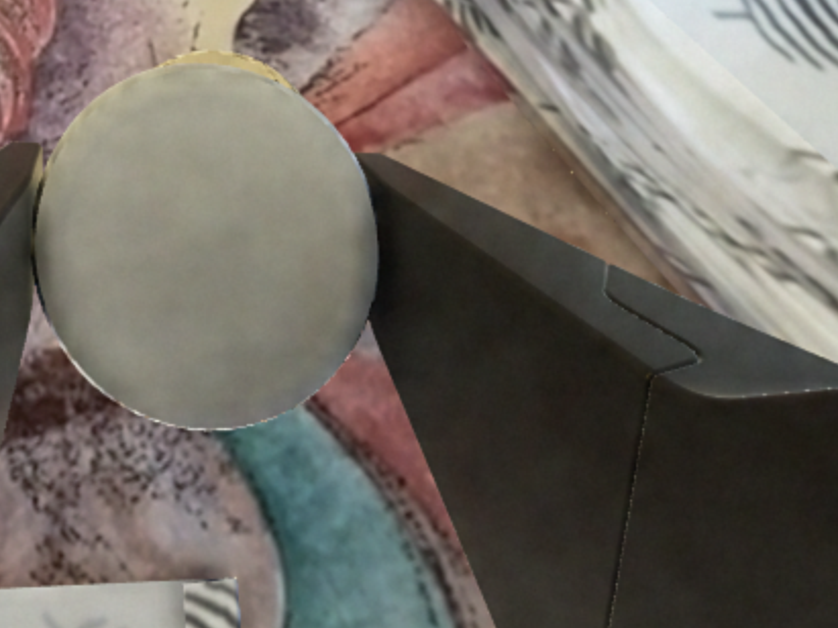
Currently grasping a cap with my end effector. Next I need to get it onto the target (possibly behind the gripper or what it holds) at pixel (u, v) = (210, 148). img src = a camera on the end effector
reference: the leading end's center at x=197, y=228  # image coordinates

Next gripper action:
Swing the cap's tail end 10° to the left and 15° toward the top of the picture, pivoting on its leading end. Shift the cap 15.8 mm toward the top of the picture. Then push it straight on.
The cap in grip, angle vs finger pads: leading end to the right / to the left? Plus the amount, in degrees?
0°
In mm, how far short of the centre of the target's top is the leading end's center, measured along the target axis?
Can't tell exactly from nearly end-on: roughly 33 to 49 mm. A look from the side would settle it.
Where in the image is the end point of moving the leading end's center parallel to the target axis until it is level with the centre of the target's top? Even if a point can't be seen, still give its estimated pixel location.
x=218, y=245
